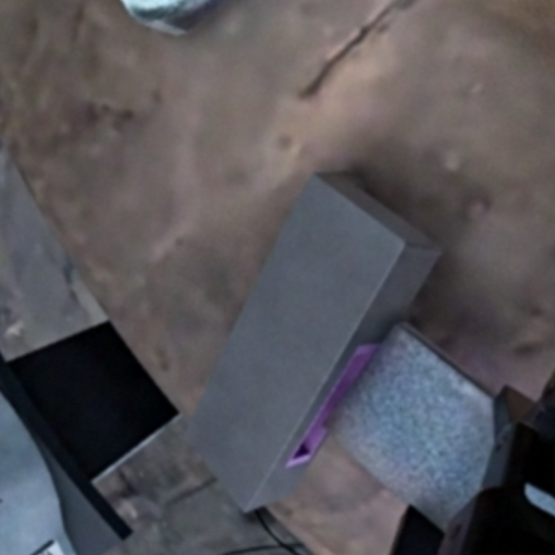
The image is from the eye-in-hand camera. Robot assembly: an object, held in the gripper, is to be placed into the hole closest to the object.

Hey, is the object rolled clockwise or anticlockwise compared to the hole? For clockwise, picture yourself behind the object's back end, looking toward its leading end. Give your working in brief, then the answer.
Across its leading end, its midline runs from [327, 424] to [398, 319]
Matched to the hole, that would run from [330, 423] to [395, 319]
So it's rolled about 5° clockwise
So: clockwise
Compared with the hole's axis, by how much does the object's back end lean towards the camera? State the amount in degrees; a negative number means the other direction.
-1
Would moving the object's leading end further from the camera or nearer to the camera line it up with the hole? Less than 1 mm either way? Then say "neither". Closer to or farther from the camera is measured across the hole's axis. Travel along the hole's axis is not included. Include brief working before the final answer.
Leading end at [361, 374], hole at [330, 409]
Gap along the axis ≈ 0.2 mm
Pushed straight in, it lands at [361, 374]
Its miss has a component of 3.1 px nearer to the camera
Scale that way ≈ 1.09 px/mm
Offset = 3.1 / 1.09 = 2.8 mm
So: further
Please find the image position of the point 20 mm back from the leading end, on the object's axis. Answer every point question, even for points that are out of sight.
[404, 412]
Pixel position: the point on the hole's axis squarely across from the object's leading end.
[331, 409]
